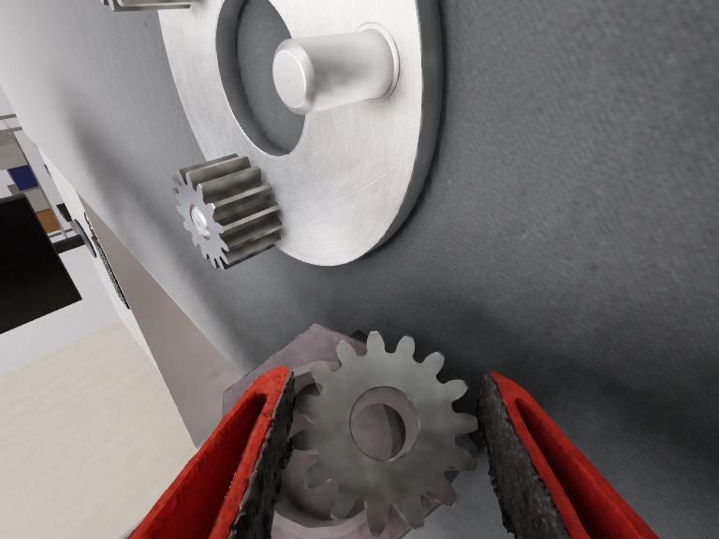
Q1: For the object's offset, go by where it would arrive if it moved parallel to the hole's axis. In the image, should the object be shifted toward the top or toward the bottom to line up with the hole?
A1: Toward the bottom
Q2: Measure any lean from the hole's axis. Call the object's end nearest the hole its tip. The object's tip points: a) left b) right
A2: a
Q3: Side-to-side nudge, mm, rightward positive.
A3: -19 mm
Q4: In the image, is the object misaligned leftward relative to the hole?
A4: No
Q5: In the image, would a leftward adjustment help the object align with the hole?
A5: Yes
